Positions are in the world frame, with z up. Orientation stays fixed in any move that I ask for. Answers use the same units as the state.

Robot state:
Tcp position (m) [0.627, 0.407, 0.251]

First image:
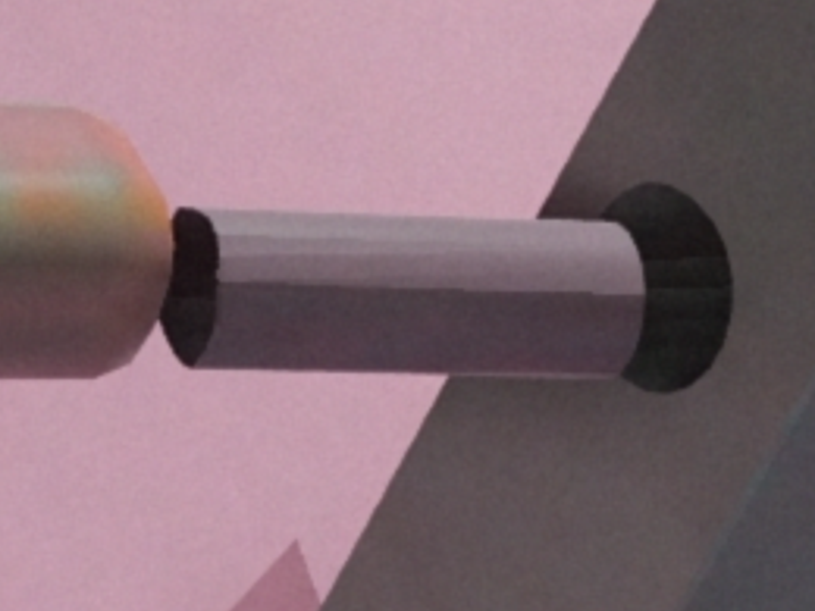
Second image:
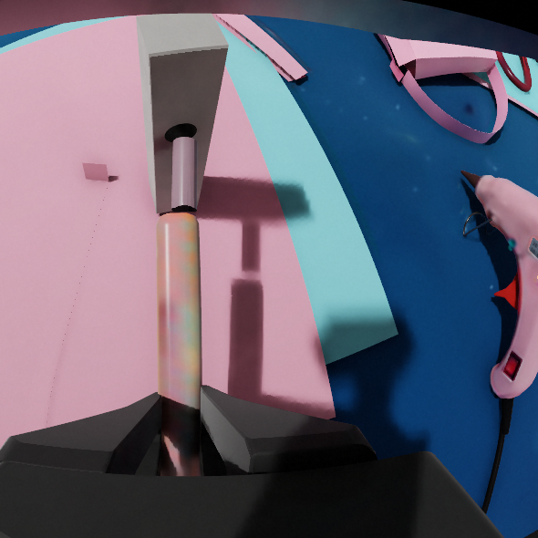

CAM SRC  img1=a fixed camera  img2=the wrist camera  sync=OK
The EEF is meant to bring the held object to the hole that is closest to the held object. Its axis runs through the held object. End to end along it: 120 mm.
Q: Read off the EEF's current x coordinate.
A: 0.627 m
